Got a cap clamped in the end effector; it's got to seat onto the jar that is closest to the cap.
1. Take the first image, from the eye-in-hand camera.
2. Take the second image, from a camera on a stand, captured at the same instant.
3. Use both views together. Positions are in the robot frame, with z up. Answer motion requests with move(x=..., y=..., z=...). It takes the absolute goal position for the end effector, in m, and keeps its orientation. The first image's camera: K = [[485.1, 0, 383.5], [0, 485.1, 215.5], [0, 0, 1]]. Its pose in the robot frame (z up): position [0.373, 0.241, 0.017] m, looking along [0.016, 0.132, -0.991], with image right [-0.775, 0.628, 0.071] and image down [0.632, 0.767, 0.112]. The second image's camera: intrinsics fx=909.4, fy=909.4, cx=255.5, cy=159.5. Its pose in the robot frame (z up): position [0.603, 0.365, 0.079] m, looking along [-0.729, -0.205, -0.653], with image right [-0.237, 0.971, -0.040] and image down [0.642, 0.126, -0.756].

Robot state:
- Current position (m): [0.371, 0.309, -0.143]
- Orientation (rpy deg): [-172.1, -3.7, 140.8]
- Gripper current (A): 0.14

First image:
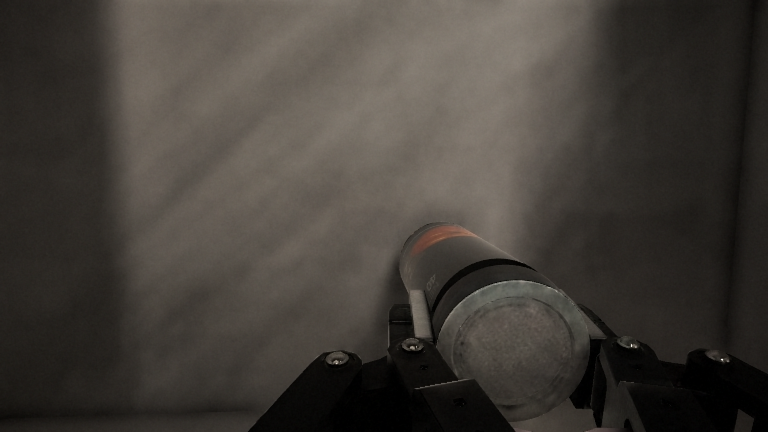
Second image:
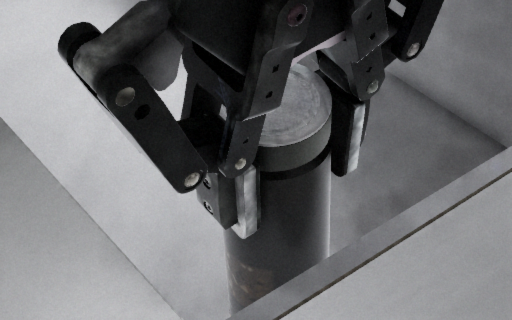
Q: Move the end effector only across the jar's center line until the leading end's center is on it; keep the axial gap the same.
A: move(x=0.371, y=0.309, z=-0.143)
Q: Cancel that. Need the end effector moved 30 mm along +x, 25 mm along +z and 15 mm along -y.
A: move(x=0.401, y=0.294, z=-0.118)
